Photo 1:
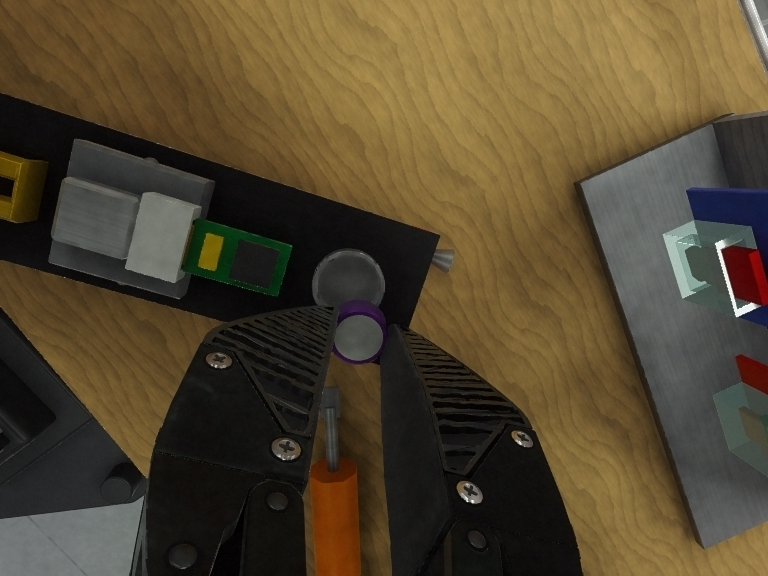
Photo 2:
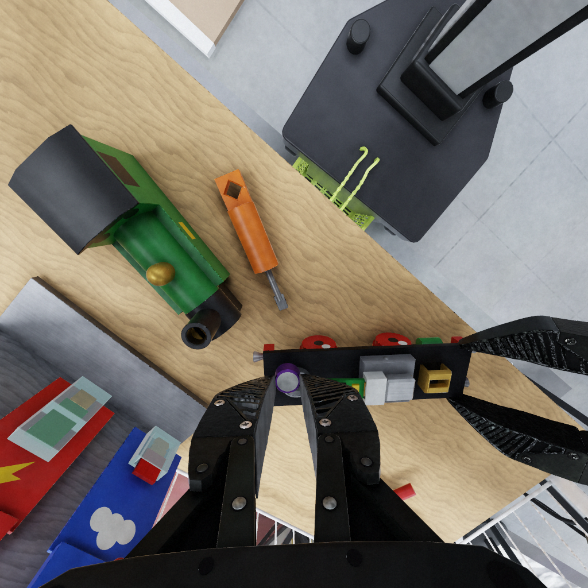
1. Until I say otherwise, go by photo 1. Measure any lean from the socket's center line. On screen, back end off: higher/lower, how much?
Lower, 5°
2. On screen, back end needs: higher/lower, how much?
Higher, 5°
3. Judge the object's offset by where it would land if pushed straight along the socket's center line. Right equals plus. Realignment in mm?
-3 mm
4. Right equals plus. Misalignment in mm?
3 mm
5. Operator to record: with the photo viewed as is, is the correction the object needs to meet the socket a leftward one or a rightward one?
Leftward
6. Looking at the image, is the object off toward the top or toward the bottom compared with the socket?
It's off toward the bottom of the image.
